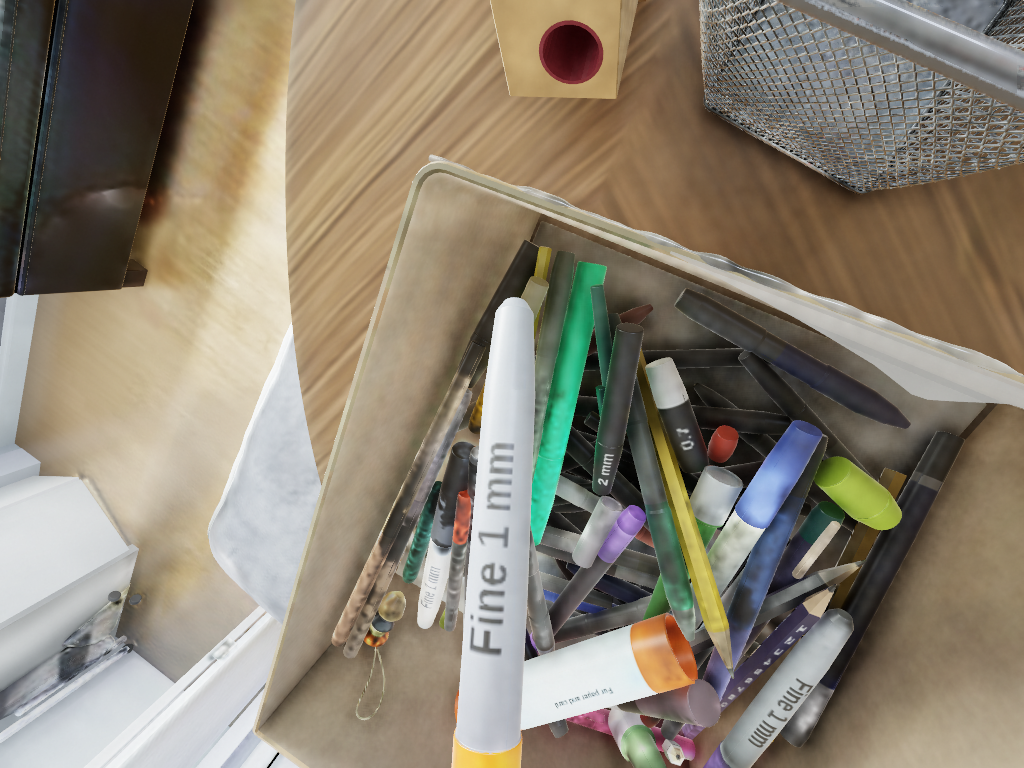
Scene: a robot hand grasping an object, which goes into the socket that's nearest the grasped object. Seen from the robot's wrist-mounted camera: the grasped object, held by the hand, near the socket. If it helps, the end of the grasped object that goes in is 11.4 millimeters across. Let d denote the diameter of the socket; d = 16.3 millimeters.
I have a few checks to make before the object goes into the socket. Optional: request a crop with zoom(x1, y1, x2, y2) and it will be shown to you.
zoom(290, 0, 890, 600)
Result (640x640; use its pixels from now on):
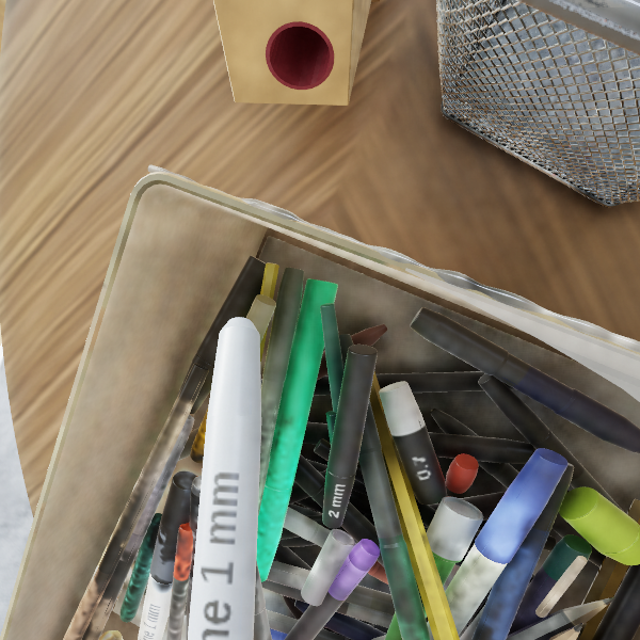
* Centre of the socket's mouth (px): x=299, y=58
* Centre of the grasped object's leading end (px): x=240, y=321
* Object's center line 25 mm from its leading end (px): x=233, y=436
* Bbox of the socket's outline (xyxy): [269, 26, 330, 86]
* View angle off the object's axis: 66.0°
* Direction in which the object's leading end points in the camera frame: [0.06, -0.97, 0.23]

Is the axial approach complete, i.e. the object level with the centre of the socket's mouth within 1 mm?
No
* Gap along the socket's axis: 8.0 cm
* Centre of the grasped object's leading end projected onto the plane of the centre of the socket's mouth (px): x=312, y=33
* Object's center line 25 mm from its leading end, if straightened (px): x=212, y=433

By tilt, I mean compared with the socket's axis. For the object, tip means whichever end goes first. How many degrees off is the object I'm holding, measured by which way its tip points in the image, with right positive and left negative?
-9.8°

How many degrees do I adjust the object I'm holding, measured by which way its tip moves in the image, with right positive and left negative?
9.8°

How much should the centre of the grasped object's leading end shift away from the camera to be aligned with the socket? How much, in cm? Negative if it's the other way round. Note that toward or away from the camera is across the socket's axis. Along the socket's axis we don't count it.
0.7

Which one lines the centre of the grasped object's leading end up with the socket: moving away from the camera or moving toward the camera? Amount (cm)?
0.7 cm away

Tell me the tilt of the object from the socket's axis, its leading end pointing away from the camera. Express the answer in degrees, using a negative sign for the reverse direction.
1.4
